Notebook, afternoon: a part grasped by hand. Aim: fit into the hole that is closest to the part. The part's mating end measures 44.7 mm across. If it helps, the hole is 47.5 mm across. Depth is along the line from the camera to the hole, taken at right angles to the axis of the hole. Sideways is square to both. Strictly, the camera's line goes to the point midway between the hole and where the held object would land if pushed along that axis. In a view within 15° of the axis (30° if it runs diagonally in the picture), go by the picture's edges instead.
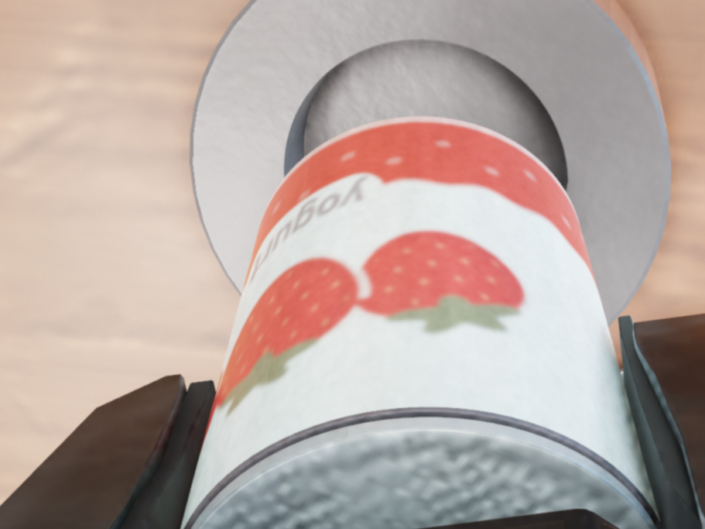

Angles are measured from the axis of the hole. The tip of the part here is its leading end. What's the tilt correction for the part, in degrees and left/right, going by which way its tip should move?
11.9° right

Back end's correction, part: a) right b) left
b

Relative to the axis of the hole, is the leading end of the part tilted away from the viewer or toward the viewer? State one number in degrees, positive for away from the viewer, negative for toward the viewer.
-4.7

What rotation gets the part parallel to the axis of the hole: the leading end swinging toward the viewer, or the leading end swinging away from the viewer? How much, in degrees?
away, 4.7°

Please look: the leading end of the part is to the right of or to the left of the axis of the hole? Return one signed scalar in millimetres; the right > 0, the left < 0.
4.5

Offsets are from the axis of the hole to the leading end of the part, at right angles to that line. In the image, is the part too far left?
No

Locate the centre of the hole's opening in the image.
(423, 181)

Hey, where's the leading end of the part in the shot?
(420, 261)

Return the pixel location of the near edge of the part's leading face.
(486, 124)

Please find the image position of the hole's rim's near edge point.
(480, 52)

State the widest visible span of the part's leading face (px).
326 px

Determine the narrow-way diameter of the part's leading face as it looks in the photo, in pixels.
276 px

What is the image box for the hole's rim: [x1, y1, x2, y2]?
[284, 39, 567, 311]

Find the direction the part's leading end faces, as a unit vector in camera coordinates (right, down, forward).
[-0.04, -0.48, 0.88]

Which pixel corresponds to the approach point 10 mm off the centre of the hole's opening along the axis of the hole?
(414, 201)

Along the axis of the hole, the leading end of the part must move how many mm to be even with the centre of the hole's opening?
32.8 mm

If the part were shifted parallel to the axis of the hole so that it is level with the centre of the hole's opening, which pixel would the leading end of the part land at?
(451, 185)

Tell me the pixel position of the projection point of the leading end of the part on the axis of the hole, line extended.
(387, 257)

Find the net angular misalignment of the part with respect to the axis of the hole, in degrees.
12.7°
